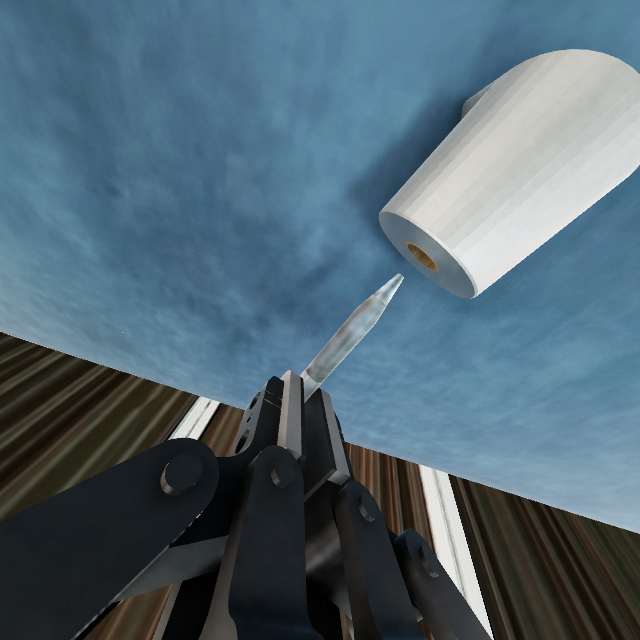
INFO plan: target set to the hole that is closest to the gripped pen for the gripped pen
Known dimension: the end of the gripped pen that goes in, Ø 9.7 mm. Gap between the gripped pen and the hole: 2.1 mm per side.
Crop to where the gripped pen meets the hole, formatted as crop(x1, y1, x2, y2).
crop(340, 230, 470, 360)
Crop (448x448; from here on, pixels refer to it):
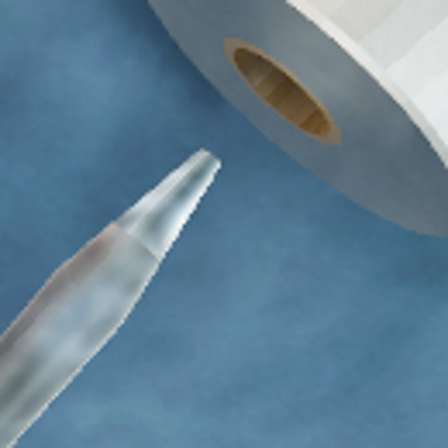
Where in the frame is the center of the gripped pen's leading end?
(210, 157)
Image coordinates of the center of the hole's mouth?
(280, 92)
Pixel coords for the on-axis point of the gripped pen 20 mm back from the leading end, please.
(92, 293)
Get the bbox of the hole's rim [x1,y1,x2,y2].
[233, 47, 330, 136]
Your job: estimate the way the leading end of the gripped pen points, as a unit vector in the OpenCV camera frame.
[0.63, -0.76, -0.17]
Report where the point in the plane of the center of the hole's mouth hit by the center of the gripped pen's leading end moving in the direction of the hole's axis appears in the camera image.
(283, 88)
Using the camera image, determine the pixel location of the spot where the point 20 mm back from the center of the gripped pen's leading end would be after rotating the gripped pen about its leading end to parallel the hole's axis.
(80, 280)
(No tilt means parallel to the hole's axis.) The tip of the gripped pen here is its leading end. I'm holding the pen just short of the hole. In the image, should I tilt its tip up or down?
Down
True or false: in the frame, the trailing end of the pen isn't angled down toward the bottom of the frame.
False
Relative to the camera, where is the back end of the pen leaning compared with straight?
Toward the camera
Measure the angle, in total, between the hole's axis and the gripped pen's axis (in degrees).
9
